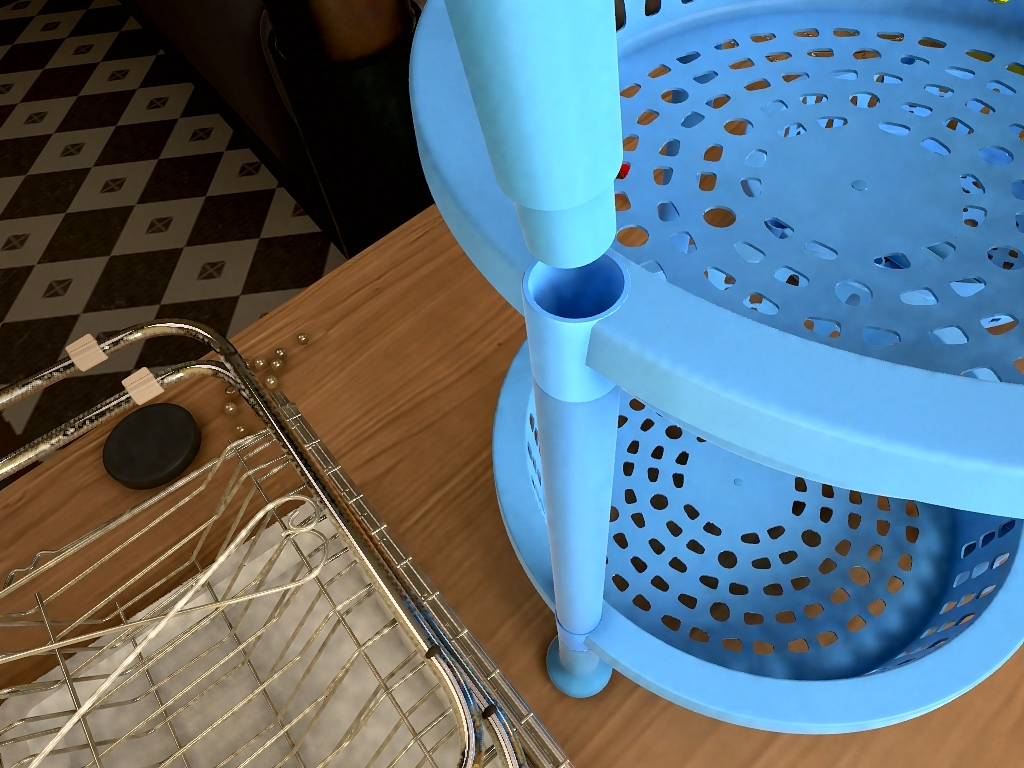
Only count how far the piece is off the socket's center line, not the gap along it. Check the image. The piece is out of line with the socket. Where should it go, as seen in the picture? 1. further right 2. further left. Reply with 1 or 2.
1
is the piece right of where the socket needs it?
no
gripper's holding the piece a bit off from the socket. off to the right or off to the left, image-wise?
to the left
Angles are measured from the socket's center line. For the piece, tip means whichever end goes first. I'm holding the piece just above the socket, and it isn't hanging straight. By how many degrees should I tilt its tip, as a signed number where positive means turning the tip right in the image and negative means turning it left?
-5.6°
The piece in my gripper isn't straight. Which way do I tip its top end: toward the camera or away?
Away from the camera.
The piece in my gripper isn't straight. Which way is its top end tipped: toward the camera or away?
Toward the camera.
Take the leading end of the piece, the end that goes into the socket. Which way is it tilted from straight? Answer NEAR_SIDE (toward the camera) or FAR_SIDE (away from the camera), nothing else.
FAR_SIDE
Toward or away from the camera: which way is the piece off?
Toward the camera
